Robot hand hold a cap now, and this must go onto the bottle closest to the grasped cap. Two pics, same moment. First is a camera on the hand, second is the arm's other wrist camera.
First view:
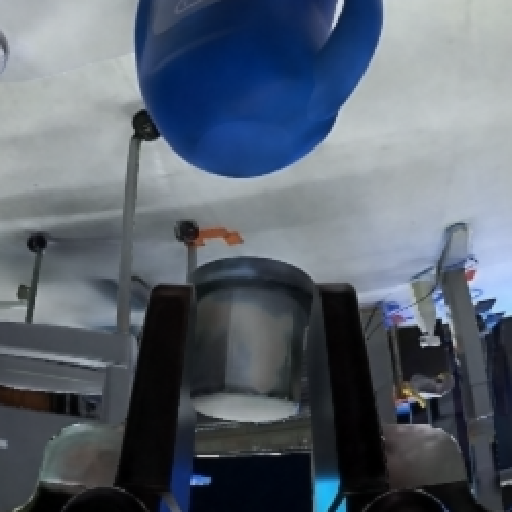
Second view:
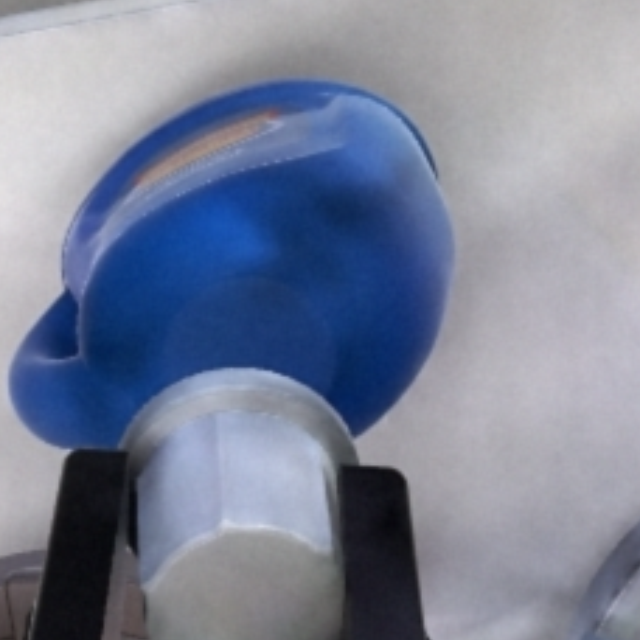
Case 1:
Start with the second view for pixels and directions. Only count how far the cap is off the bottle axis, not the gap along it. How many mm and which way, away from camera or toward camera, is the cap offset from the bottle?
2 mm away from the camera.
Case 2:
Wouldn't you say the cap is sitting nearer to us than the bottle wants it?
No
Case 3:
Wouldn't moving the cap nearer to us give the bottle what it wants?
Yes
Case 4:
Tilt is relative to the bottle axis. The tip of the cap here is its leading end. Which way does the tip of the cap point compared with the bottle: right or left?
Left
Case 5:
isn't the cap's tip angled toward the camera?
yes
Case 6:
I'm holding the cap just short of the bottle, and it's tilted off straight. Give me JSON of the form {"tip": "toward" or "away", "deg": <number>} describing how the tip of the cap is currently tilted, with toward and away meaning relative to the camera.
{"tip": "toward", "deg": 10}
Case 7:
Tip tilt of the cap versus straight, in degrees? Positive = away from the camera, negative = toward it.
-10°
